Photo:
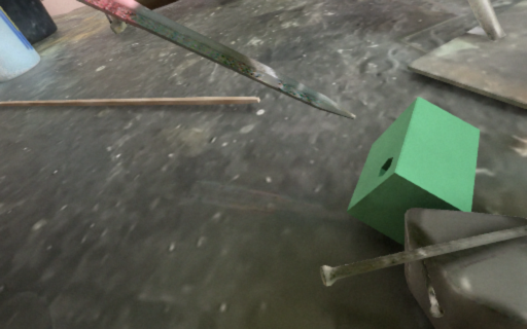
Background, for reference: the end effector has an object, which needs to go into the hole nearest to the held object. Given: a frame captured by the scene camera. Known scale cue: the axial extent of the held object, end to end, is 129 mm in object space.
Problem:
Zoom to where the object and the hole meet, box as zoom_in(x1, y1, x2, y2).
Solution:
zoom_in(260, 40, 440, 220)
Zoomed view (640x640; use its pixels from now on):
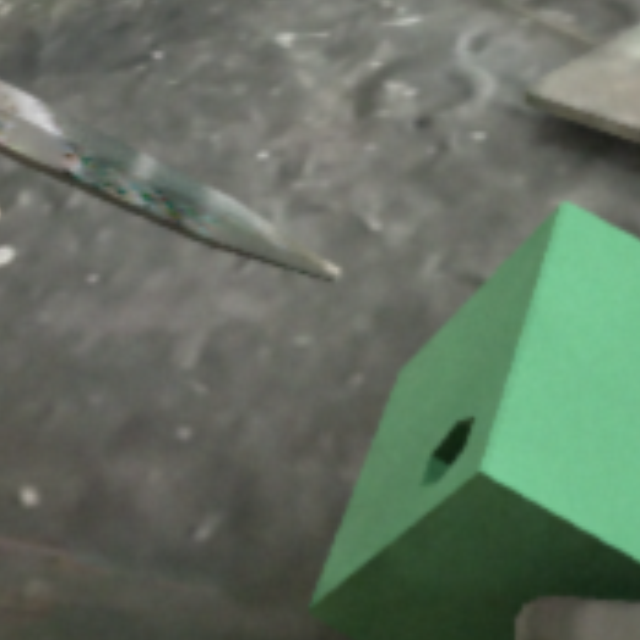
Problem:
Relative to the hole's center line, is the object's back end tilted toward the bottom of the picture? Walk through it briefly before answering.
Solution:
Leading end at [337, 276]
30 mm back along its center line: [41, 139]
If it were straight, that would be at [55, 119]
The difference has a component of 24.6 px toward the bottom of the picture
At about 11.09 px/mm, that's 24.6 / 11.09 = 2.2 mm
Its back end leans asin(2.2 / 30) = 4° that way, so its leading end points toward the top of the picture
Final answer: yes
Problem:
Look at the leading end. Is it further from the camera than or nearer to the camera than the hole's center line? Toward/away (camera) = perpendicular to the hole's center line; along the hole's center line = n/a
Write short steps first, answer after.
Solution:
Leading end at [337, 276], hole at [447, 452]
Gap along the axis ≈ 16.2 mm
Pushed straight in, it lands at [494, 364]
Its miss has a component of 10.1 px further from the camera
Scale that way ≈ 3.04 px/mm
Offset = 10.1 / 3.04 = 3.3 mm
Final answer: further
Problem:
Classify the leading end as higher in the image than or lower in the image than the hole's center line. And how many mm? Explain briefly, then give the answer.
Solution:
Leading end at [337, 276], hole at [447, 452]
Gap along the axis ≈ 16.2 mm
Pushed straight in, it lands at [494, 364]
Its miss has a component of 99.7 px toward the top of the picture
Scale that way ≈ 11.32 px/mm
Offset = 99.7 / 11.32 = 8.8 mm
Final answer: higher, 8.8 mm
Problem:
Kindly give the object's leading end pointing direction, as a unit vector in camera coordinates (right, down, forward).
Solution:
[0.91, 0.43, -0.01]
